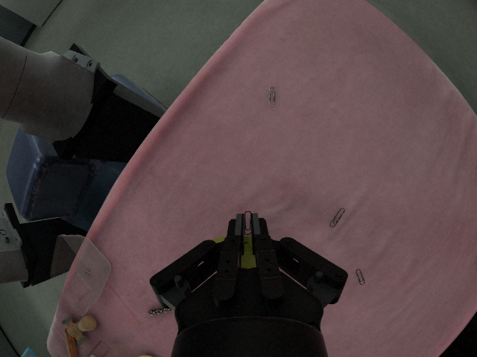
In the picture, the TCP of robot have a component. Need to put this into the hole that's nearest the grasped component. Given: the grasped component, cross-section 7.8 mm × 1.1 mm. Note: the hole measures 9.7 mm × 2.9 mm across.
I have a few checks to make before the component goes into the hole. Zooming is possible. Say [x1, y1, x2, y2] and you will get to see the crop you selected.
[200, 200, 300, 300]
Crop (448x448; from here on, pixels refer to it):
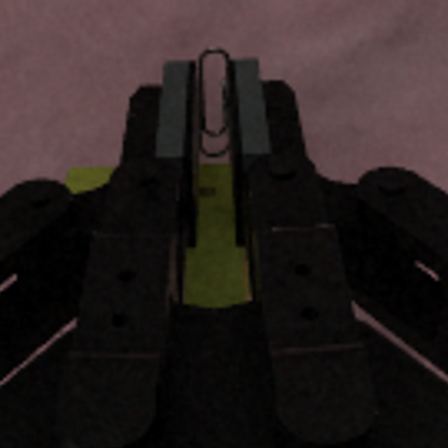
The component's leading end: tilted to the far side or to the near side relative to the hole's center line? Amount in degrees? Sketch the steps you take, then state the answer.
Leading end at (215, 156)
20 mm back along its center line: (212, 81)
If it were straight, that would be at (205, 82)
The difference has a component of 0.0 px to the near side
At about 2.48 px/mm, that's 0.0 / 2.48 = 0.0 mm
Its tail end leans asin(0.0 / 20) = 0° that way
Answer: 0°
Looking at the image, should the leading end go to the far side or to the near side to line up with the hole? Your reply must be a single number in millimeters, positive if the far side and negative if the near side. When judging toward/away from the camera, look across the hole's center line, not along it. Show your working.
Leading end at (215, 156), hole at (194, 192)
Gap along the axis ≈ 2.3 mm
Pushed straight in, it lands at (216, 164)
Its miss has a component of 24.0 px to the far side
Scale that way ≈ 2.74 px/mm
Offset = 24.0 / 2.74 = 8.8 mm
Answer: -8.8
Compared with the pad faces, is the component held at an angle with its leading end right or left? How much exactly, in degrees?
0°
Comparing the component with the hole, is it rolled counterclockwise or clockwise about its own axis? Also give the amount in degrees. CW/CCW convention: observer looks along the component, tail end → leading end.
Can't tell exactly from this view: probably between 11° clockwise and 24° counterclockwise. I'd look again from closer, or from another side.
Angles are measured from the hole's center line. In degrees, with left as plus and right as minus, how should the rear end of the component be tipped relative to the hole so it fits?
+5°
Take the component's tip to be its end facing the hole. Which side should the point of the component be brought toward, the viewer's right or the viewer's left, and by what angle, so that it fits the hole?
The viewer's right, 5°
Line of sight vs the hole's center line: 51°
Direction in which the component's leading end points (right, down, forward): [0.05, 0.93, 0.36]
